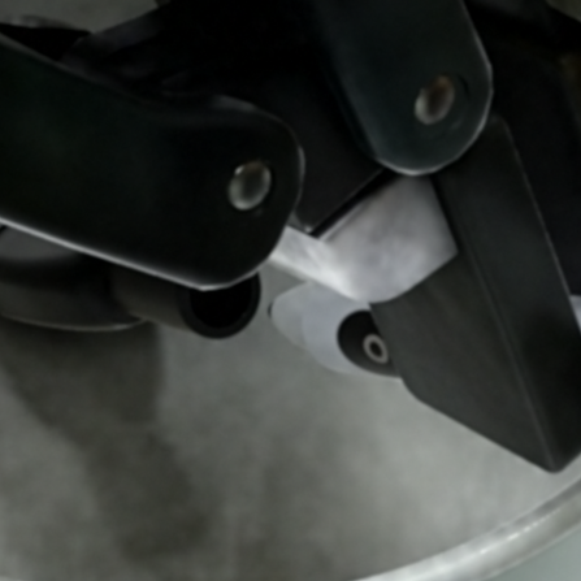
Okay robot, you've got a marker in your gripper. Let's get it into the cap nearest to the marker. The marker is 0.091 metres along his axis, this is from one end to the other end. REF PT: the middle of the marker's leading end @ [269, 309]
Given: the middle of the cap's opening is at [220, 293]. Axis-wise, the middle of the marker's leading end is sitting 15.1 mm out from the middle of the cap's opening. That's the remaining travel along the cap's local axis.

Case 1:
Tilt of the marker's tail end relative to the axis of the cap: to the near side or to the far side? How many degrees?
near side, 1°
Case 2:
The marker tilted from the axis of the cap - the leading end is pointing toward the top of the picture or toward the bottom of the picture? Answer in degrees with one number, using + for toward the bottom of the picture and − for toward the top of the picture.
4
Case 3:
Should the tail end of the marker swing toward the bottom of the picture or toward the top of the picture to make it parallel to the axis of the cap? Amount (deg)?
down, 4°
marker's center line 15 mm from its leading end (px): [341, 320]
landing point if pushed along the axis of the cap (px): [201, 289]
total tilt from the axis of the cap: 4°
